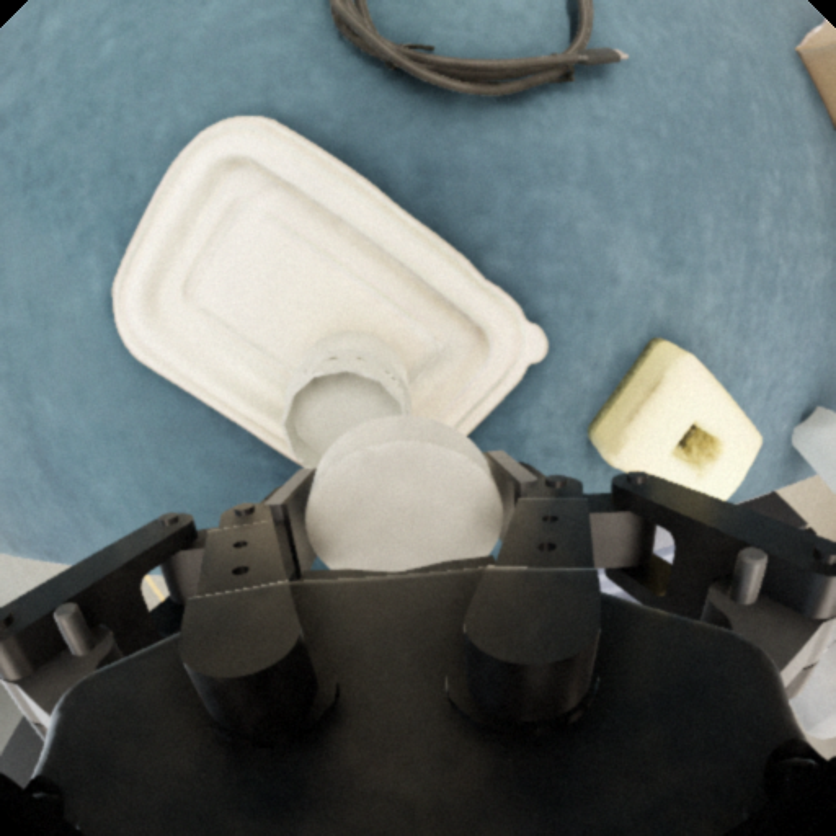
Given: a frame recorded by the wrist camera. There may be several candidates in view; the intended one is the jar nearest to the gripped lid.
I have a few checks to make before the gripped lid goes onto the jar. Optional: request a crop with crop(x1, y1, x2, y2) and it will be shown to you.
crop(230, 300, 570, 640)
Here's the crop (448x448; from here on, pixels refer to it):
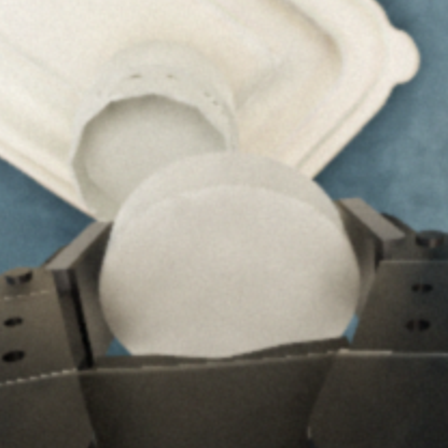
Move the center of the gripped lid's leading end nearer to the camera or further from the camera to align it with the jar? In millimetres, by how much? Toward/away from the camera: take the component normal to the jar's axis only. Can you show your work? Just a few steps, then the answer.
Leading end at (228, 258), jar at (150, 169)
Gap along the axis ≈ 32.9 mm
Pushed straight on, it lands at (221, 184)
Its miss has a component of 12.1 px further from the camera
Scale that way ≈ 3.12 px/mm
Offset = 12.1 / 3.12 = 3.9 mm
So: 3.9 mm nearer
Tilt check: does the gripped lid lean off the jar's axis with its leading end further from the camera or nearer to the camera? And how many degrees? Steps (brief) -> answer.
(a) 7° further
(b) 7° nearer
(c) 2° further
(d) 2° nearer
Leading end at (228, 258)
10 mm back along its center line: (229, 286)
If it were straight, that would be at (230, 287)
The difference has a component of 1.4 px nearer to the camera
At about 3.5 px/mm, that's 1.4 / 3.5 = 0.4 mm
Its rear end leans asin(0.4 / 10) = 2° that way, so its leading end points further from the camera
So: c
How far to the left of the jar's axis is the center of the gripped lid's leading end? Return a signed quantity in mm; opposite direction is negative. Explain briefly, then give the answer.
Leading end at (228, 258), jar at (150, 169)
Gap along the axis ≈ 32.9 mm
Pushed straight on, it lands at (221, 184)
Its miss has a component of 71.9 px to the right
Scale that way ≈ 3.59 px/mm
Offset = 71.9 / 3.59 = 20.0 mm
So: -20.0
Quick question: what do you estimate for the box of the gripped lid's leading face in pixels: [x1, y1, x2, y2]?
[110, 150, 343, 341]
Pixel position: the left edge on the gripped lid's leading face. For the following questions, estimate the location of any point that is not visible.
(110, 252)
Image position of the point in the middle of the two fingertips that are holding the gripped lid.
(229, 253)
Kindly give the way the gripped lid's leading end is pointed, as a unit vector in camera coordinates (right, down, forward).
[-0.06, -0.42, 0.90]
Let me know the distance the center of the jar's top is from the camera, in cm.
14.4 cm
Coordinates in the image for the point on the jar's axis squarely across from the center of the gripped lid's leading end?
(139, 241)
